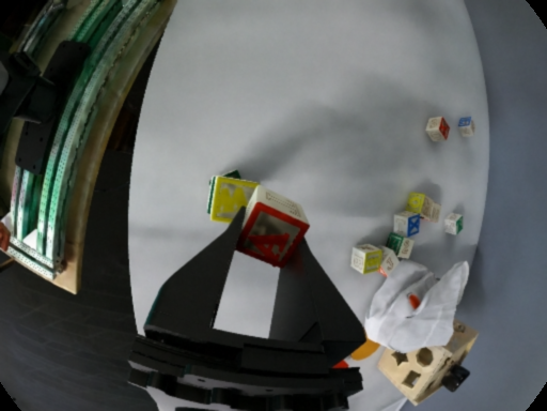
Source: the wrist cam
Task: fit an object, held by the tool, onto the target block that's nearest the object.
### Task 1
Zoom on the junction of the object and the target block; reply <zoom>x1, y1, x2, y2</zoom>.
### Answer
<zoom>160, 130, 310, 280</zoom>
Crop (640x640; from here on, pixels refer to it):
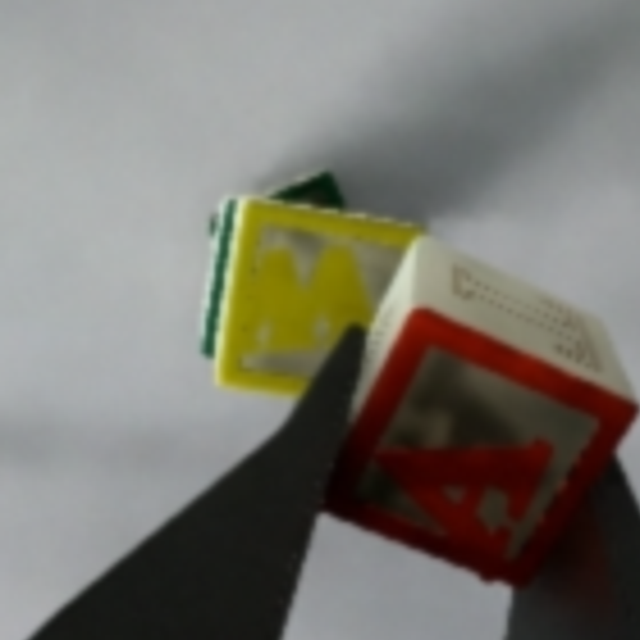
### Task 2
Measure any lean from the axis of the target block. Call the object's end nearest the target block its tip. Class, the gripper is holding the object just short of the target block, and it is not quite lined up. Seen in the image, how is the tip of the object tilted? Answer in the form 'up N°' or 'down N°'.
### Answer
up 12°
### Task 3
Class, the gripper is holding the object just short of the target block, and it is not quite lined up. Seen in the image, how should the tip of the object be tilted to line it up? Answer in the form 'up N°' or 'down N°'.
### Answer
down 12°
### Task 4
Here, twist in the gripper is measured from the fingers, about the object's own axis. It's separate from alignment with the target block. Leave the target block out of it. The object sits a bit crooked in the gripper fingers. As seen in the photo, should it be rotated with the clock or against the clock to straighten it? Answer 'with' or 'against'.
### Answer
against
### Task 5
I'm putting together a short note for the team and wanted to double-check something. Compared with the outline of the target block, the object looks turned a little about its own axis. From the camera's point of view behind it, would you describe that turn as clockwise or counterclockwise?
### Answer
Clockwise
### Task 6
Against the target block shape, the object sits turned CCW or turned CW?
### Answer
CW
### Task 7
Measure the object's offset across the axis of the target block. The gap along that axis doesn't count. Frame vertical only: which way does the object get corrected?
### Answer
Toward the top
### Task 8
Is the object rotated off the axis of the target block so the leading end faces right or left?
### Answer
right
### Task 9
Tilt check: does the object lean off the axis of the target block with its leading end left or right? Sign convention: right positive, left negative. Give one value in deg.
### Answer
13
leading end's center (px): [466, 361]
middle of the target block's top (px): [323, 307]
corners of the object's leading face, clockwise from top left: [418, 229], [605, 316], [509, 479], [331, 405]
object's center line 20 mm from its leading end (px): [472, 422]
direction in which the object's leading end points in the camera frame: [-0.05, -0.36, 0.93]
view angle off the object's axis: 23°
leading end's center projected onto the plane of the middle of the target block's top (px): [444, 346]
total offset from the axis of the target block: 21 mm
